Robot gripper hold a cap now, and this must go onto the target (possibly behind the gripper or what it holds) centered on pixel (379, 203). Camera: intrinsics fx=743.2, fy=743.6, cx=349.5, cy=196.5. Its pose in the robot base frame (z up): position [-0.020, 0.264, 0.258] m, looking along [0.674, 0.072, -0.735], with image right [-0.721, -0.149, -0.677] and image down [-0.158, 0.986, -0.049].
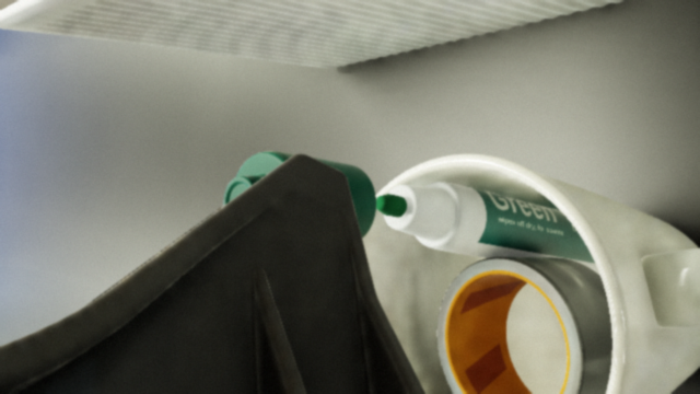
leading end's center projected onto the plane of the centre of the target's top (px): (399, 208)
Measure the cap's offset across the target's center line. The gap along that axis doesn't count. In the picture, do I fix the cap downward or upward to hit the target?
Fix it upward in the picture.
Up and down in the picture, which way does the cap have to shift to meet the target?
Up
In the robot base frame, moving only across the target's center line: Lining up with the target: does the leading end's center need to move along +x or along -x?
+x
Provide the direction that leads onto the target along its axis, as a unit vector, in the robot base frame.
[0.00, 0.00, -1.00]
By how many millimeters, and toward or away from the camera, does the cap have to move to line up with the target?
6.3 mm away from the camera.
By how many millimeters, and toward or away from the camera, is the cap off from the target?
6.3 mm toward the camera.
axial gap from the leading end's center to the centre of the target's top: 17.8 mm
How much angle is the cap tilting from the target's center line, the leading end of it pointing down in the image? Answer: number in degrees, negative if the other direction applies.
-1
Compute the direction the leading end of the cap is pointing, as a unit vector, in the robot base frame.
[0.02, -0.01, -1.00]
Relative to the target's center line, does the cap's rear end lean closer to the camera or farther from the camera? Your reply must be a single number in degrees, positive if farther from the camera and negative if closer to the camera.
-1
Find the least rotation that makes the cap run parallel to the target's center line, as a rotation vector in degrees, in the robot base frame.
[1, 1, 0]
